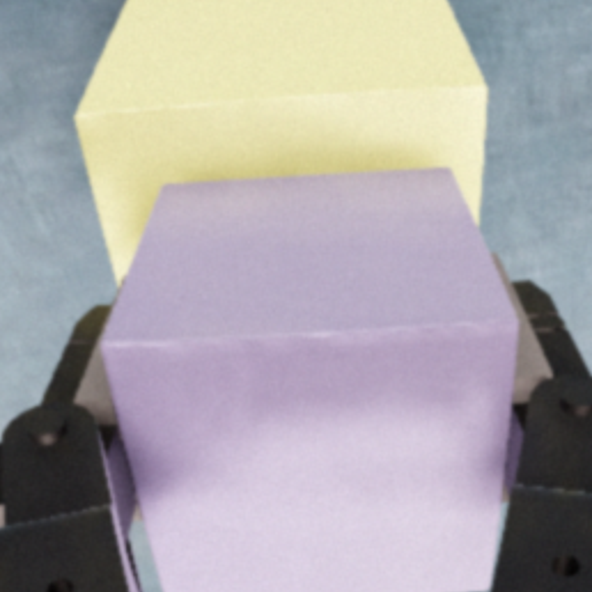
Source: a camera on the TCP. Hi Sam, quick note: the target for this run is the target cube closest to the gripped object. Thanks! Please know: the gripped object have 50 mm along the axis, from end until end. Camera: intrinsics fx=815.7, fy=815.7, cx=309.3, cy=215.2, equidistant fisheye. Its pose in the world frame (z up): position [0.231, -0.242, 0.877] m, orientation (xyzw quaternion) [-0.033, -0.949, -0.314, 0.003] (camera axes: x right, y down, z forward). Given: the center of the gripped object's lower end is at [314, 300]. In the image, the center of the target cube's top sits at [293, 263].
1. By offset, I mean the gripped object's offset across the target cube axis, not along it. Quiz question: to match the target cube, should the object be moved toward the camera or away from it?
Toward it

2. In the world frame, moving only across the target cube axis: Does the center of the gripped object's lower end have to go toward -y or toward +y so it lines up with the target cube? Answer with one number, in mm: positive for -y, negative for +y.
3.2

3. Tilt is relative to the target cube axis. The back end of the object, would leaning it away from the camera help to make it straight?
Yes

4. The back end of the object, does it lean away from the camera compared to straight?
No

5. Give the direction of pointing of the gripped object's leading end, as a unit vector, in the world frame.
[0.00, 0.21, -0.98]

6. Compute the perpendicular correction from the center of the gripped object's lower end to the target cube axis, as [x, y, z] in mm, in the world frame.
[3.4, -3.2, 0.0]
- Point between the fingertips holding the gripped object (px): [313, 326]
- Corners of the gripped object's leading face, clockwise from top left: [161, 182], [451, 165], [445, 398], [197, 412]
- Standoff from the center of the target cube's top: 7.3 mm
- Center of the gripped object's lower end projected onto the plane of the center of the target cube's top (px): [313, 274]
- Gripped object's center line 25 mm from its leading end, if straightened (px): [318, 404]
